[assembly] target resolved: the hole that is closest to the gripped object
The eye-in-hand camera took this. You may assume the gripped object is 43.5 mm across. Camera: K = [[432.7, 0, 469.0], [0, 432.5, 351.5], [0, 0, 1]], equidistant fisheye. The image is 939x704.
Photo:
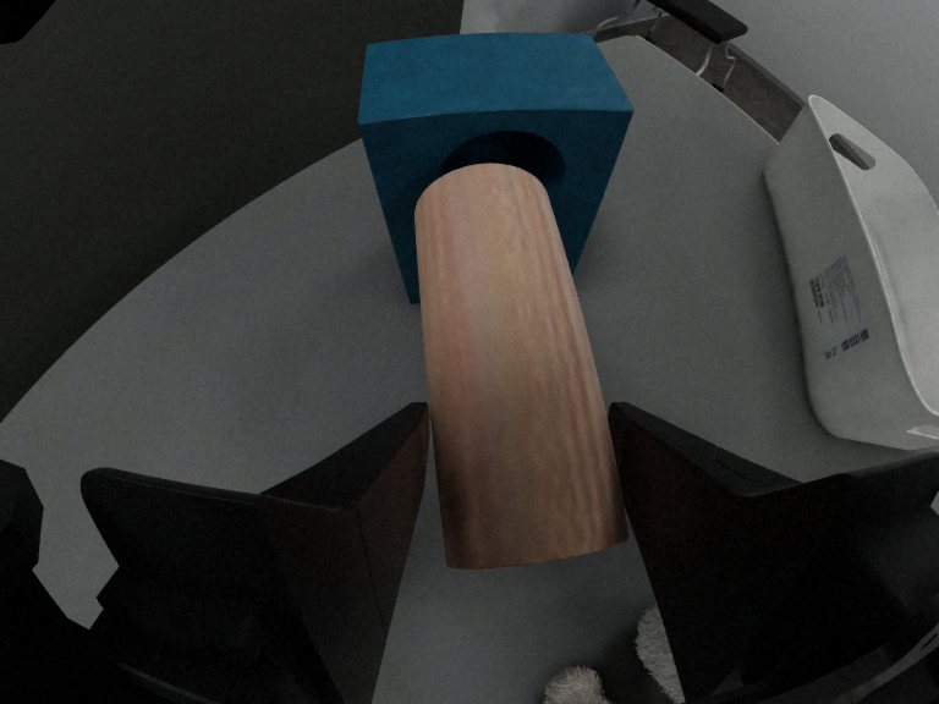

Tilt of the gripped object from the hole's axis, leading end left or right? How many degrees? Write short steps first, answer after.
Leading end at (482,212)
50 mm back along its center line: (507,354)
If it were straight, that would be at (503,358)
The difference has a component of 4.8 px right
At about 3.73 px/mm, that's 4.8 / 3.73 = 1.3 mm
Its rear end leans asin(1.3 / 50) = 1° that way, so its leading end points left
Answer: Left, 1°
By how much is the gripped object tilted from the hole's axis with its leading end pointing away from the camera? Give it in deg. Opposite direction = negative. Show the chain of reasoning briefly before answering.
If it were straight, the gripped object would be seen about 52° from end-on
It's seen about 49° from end-on
Its rear end leans 52 - 49 = 3° toward the camera, so its leading end points away from the camera
Answer: 3
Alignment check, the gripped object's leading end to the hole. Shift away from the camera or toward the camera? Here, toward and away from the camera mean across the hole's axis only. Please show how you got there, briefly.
Leading end at (482,212), hole at (502,178)
Gap along the axis ≈ 15.7 mm
Pushed straight in, it lands at (476,177)
Its miss has a component of 5.4 px toward the camera
Scale that way ≈ 1.92 px/mm
Offset = 5.4 / 1.92 = 2.8 mm
Answer: Away
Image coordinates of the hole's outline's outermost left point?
(438,190)
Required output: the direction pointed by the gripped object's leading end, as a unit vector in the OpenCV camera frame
[-0.12, -0.91, 0.40]
